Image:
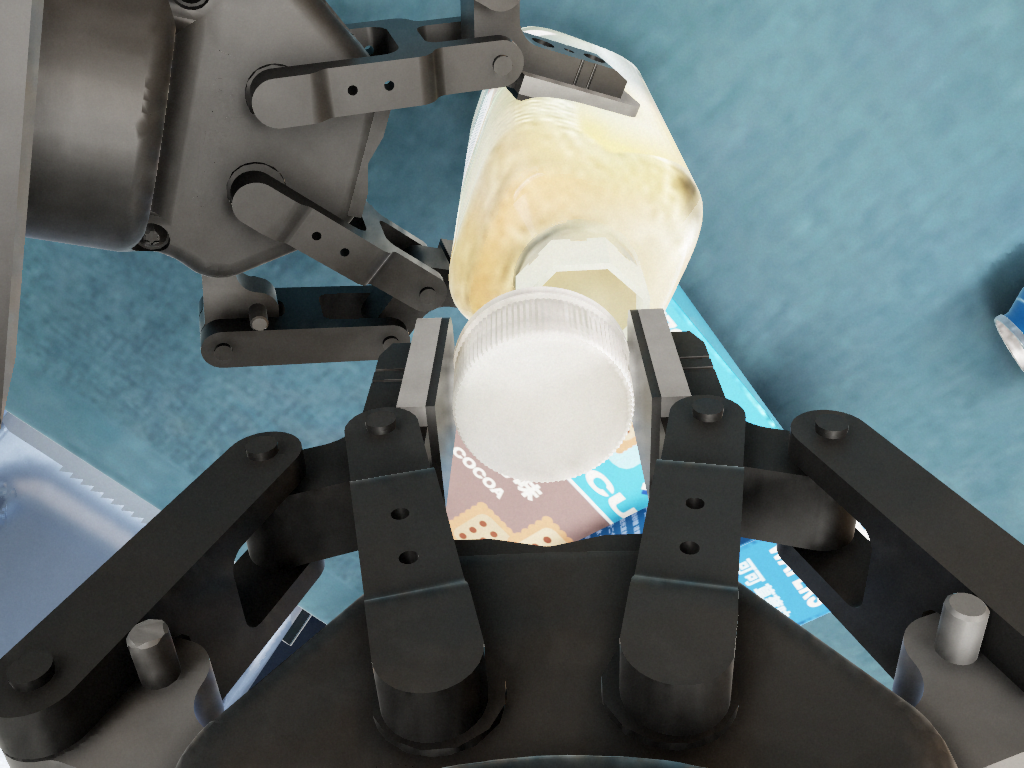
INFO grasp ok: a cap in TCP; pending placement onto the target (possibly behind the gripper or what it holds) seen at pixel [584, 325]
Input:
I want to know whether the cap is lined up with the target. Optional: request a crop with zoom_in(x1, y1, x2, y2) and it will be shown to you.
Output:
zoom_in(340, 190, 670, 520)
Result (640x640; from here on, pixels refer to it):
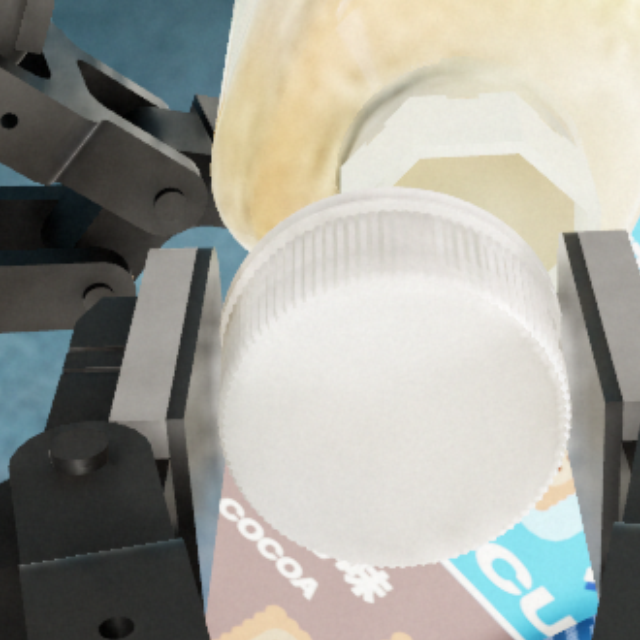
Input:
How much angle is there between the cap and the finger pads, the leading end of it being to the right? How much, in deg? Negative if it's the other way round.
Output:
0
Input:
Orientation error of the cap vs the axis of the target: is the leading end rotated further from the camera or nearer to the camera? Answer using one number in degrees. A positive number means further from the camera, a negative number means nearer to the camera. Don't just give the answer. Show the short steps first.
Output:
If it were straight, the cap would be seen about 30° from end-on
It's seen about 30° from end-on
Its back end leans 30 - 30 = 0°
Answer: 0
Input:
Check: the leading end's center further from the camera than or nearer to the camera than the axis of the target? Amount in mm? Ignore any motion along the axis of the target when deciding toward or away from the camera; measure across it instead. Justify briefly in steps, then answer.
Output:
Leading end at x=390, y=340, target at x=473, y=261
Gap along the axis ≈ 14.2 mm
Pushed straight on, it lands at x=386, y=279
Its miss has a component of 8.4 px further from the camera
Scale that way ≈ 7.8 px/mm
Offset = 8.4 / 7.8 = 1.1 mm
Answer: further, 1.1 mm
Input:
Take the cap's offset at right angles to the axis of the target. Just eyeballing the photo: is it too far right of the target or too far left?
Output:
It's too far left.
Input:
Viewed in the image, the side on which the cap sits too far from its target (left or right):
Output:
Left
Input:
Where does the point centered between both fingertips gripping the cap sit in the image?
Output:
x=390, y=344
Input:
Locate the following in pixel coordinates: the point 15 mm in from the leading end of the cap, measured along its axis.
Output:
x=394, y=416
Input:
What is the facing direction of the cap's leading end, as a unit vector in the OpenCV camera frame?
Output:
[0.00, -0.52, 0.85]
